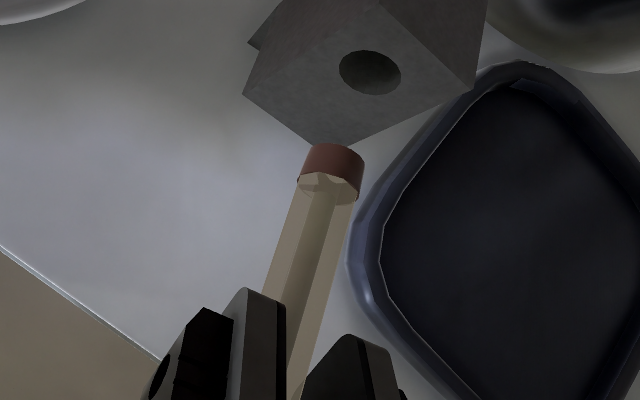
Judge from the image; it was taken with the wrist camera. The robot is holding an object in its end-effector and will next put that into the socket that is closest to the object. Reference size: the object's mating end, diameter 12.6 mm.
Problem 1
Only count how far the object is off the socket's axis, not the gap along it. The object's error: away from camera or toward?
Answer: Toward the camera.
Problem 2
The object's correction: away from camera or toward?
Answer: Away from the camera.
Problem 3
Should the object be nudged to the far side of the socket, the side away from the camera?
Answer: Yes
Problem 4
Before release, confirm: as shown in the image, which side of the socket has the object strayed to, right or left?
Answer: Left
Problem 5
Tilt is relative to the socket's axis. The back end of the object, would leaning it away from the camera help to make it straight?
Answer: No
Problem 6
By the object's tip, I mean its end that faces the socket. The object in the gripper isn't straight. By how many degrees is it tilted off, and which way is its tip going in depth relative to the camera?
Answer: 2°, tip toward the camera
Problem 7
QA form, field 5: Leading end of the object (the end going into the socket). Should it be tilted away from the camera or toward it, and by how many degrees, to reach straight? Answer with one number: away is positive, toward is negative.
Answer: 2°
